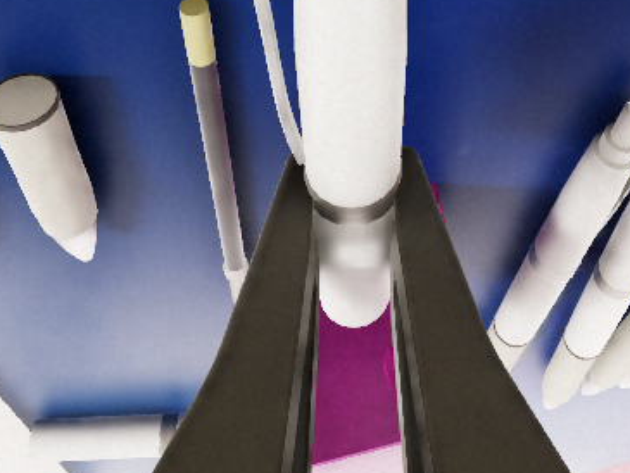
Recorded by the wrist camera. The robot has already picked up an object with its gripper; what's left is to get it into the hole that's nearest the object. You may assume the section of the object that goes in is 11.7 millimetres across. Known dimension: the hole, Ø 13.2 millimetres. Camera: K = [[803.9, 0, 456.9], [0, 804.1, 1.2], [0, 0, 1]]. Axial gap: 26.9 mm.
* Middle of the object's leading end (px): x=355, y=291
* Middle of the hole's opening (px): x=419, y=361
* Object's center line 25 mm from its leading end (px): x=353, y=224
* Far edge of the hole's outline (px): x=410, y=327
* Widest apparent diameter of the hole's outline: 74 px
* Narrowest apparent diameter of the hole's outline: 69 px
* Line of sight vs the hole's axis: 21°

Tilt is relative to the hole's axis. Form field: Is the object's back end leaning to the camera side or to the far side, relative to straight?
The back end leans 6° to the camera side.

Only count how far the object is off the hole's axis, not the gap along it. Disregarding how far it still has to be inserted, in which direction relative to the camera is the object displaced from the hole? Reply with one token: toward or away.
away

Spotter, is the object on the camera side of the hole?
No

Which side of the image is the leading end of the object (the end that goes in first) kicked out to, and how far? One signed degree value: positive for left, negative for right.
5°

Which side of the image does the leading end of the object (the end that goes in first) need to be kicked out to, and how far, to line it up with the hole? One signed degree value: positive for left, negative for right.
-5°
